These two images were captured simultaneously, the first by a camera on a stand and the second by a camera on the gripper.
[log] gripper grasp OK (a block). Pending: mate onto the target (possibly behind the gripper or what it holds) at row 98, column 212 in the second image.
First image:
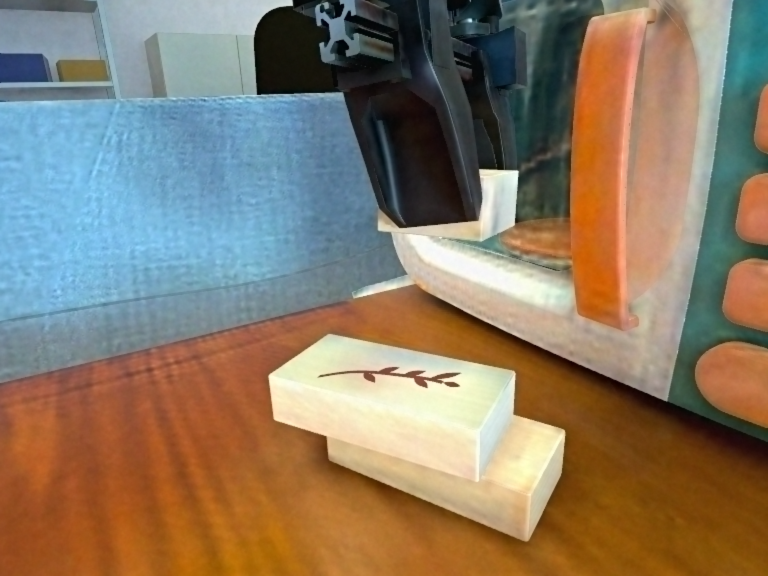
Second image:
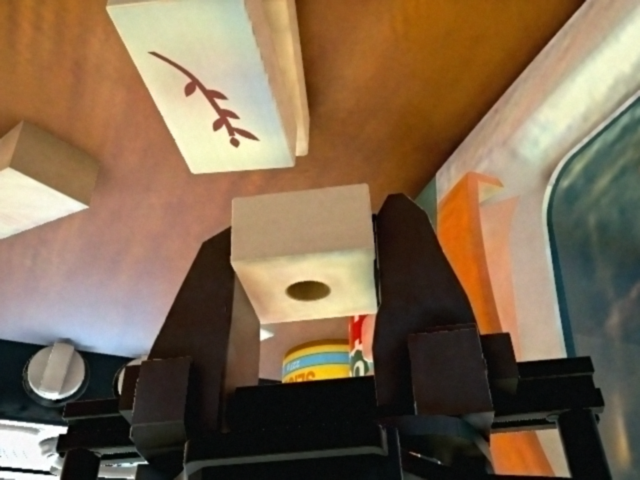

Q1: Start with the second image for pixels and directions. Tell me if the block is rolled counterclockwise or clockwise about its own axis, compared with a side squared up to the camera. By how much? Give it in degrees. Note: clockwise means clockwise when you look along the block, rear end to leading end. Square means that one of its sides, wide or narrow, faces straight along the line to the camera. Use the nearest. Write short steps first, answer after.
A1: Across its leading end, its midline runs from [247, 234] to [372, 221]
Square to the camera, that would run from [246, 230] to [372, 225]
So it's rolled about 7° counterclockwise
Answer: 7° counterclockwise
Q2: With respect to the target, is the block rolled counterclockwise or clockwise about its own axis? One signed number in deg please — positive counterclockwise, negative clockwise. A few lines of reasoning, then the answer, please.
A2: Across its leading end, its midline runs from [247, 234] to [372, 221]
Matched to the target, that would run from [247, 235] to [372, 220]
So it's rolled about 2° clockwise
Answer: -2
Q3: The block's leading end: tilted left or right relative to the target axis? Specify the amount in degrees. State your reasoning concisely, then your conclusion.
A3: Leading end at [309, 227]
10 mm back along its center line: [310, 266]
If it were straight, that would be at [307, 266]
The difference has a component of 3.2 px right
At about 4.53 px/mm, that's 3.2 / 4.53 = 0.7 mm
Its rear end leans asin(0.7 / 10) = 4° that way, so its leading end points left
Answer: 4° left
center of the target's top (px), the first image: [390, 372]
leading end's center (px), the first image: [448, 228]
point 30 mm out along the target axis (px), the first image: [386, 268]
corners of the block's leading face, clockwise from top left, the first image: [376, 231], [422, 218], [515, 225], [481, 241]
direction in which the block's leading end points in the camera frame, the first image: [0.00, 0.96, 0.28]
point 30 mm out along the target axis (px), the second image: [198, 197]
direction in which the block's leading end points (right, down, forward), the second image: [-0.04, -0.85, 0.52]
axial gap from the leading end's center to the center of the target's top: 35.5 mm
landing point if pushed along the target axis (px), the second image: [314, 109]
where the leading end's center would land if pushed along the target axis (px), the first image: [447, 341]
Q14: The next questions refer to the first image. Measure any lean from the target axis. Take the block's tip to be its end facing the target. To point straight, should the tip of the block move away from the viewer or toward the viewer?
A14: away
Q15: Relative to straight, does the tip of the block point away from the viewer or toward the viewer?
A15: toward
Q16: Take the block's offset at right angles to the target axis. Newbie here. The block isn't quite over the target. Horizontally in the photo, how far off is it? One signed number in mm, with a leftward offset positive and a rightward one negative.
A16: -16.6 mm
